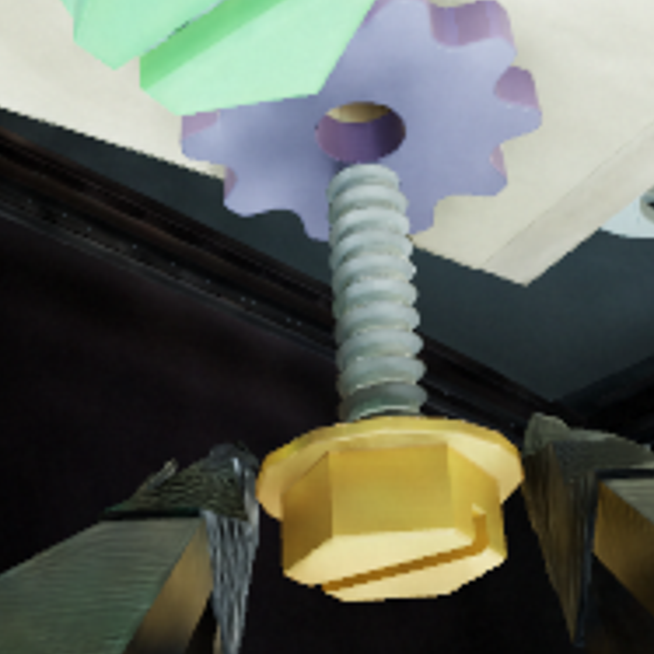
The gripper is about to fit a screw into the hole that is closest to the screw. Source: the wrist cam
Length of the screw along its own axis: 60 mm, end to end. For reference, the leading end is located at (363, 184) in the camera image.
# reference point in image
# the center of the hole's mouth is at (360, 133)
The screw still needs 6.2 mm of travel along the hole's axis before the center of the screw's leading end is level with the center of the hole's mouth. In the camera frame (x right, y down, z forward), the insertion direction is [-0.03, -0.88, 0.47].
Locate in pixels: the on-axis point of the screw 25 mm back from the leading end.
(374, 327)
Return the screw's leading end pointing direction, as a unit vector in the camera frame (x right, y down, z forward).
[-0.03, -0.89, 0.46]
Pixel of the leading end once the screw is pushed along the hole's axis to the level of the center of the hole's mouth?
(360, 153)
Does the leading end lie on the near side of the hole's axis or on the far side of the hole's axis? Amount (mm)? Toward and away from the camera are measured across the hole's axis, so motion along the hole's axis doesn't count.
4.4 mm to the far side
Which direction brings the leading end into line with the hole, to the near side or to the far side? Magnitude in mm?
4.4 mm to the near side
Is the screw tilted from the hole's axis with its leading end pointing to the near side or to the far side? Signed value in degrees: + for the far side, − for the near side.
-1
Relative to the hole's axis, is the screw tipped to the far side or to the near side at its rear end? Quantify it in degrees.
1° to the far side
